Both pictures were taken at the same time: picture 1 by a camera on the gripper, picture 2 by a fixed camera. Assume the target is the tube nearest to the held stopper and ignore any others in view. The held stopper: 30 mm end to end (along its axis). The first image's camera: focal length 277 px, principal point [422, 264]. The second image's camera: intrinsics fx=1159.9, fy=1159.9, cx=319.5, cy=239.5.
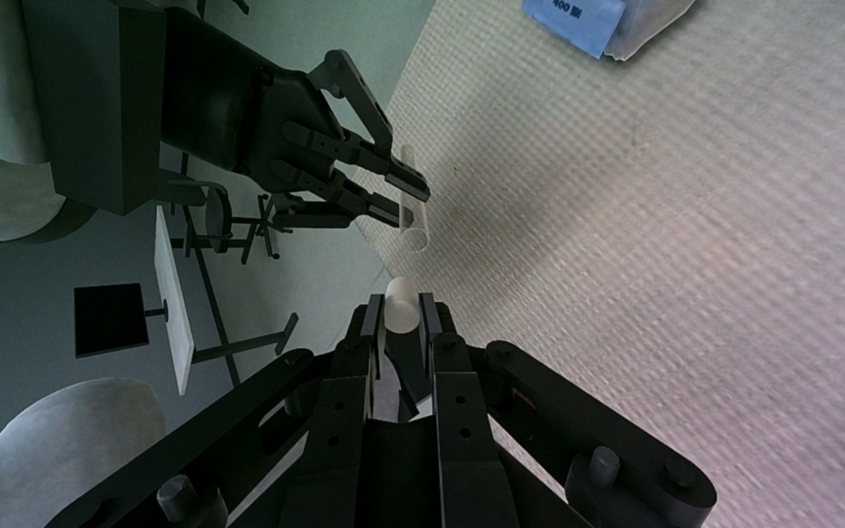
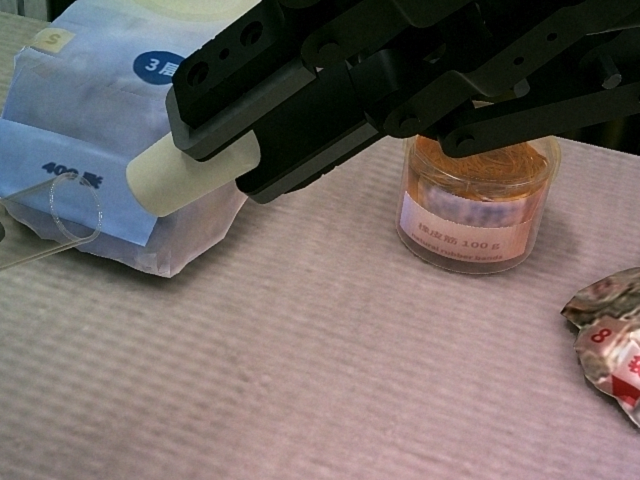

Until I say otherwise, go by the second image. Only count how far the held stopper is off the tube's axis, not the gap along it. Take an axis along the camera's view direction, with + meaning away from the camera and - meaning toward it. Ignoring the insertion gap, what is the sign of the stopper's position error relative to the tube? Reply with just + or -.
-
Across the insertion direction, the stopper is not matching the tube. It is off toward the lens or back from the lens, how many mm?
Toward the lens, 13.8 mm.
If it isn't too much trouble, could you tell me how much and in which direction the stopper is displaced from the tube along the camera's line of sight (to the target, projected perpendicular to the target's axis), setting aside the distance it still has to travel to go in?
13.8 mm toward the camera
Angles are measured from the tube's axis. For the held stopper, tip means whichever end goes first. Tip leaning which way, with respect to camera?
Toward the camera.
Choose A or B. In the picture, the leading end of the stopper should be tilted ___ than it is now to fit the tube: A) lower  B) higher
B
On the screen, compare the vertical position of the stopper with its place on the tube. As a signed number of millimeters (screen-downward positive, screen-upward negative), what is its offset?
+2.0 mm
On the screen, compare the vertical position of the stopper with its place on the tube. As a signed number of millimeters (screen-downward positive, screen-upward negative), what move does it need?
-2.0 mm
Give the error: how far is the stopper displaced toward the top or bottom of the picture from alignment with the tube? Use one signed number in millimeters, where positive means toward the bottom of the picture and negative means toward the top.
+2.0 mm
